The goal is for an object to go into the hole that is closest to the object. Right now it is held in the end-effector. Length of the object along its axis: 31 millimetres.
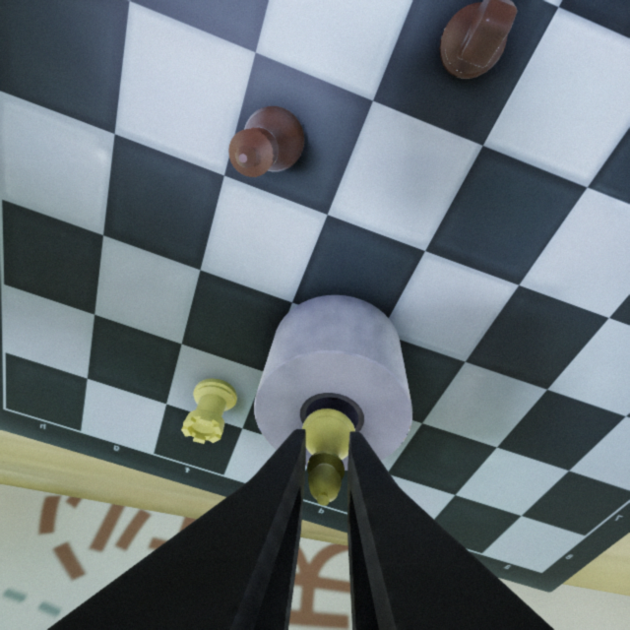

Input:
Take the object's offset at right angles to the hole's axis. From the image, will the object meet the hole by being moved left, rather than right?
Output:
No

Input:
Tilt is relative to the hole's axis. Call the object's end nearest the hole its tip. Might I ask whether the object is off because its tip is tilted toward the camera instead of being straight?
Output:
No
